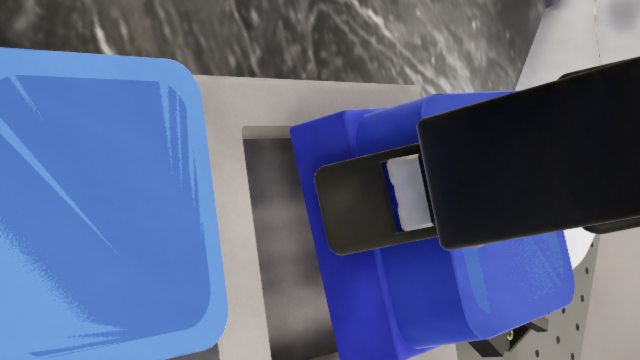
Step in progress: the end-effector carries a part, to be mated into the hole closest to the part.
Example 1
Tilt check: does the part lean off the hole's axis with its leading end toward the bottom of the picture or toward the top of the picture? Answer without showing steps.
Down
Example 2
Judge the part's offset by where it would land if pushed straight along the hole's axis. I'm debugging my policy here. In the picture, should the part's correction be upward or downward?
Downward
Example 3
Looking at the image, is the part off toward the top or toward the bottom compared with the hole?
It's off toward the top of the image.
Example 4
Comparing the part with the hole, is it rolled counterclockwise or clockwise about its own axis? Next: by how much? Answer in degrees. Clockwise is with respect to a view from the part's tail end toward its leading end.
Counterclockwise, 2°
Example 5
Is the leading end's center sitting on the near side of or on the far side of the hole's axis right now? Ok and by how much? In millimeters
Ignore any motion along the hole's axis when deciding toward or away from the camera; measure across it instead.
Far side, 13 mm
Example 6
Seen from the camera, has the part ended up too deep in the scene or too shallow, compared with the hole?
Too deep
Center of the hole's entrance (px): (335, 243)
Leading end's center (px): (384, 232)
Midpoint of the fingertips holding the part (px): (383, 199)
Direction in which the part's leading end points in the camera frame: [-0.77, 0.21, 0.61]
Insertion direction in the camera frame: [-0.79, 0.14, 0.60]
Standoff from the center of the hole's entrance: 7 mm
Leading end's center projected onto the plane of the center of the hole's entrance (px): (362, 235)
